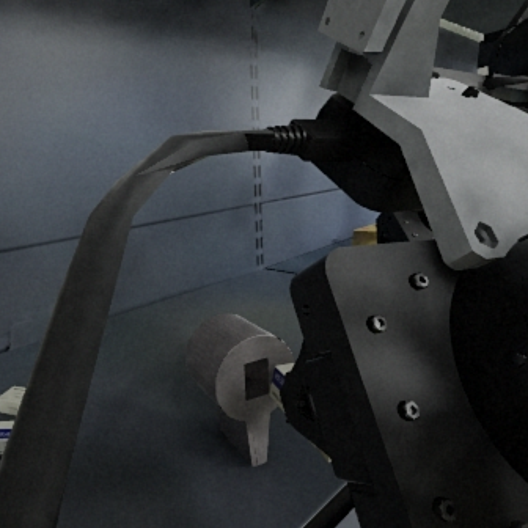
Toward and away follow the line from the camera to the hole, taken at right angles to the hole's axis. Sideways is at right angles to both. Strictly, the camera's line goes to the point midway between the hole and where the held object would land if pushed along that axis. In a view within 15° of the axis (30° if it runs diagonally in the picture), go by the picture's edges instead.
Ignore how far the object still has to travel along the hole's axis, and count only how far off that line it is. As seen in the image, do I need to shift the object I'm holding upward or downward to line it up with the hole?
downward

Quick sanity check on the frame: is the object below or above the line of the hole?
Above

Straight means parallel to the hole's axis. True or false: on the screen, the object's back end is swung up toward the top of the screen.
False

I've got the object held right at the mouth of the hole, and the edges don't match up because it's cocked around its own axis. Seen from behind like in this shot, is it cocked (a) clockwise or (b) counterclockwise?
a

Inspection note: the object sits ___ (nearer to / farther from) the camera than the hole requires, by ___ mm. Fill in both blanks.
Farther from, 8.0 mm

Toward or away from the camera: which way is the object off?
Away from the camera

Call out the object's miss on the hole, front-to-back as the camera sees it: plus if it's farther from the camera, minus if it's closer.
+8.0 mm
